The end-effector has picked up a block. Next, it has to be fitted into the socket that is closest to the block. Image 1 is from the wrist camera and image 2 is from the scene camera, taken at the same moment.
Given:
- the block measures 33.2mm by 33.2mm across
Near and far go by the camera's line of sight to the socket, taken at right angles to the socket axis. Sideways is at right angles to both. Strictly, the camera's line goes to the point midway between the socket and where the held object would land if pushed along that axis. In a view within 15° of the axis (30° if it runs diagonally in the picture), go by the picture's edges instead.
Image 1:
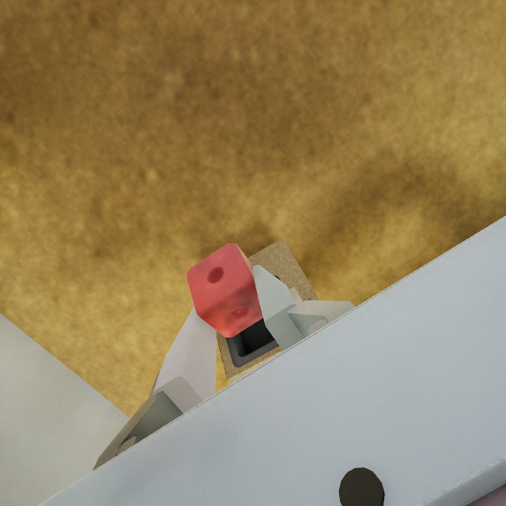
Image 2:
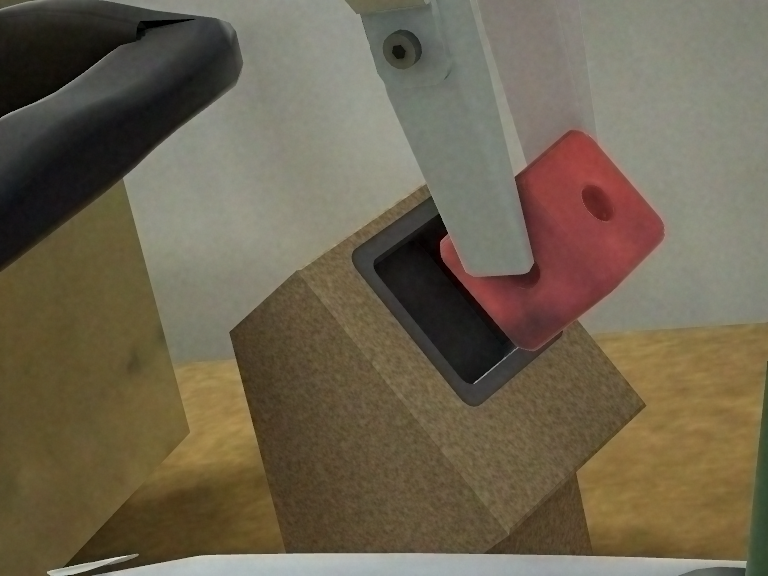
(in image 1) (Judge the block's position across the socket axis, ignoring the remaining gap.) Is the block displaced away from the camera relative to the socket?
Yes
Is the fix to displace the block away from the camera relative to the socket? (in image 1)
No
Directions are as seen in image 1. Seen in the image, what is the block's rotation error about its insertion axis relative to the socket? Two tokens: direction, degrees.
anticlockwise 3
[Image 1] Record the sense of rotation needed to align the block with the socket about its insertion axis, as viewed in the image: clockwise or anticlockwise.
clockwise
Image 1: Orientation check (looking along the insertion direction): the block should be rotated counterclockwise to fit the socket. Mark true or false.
False
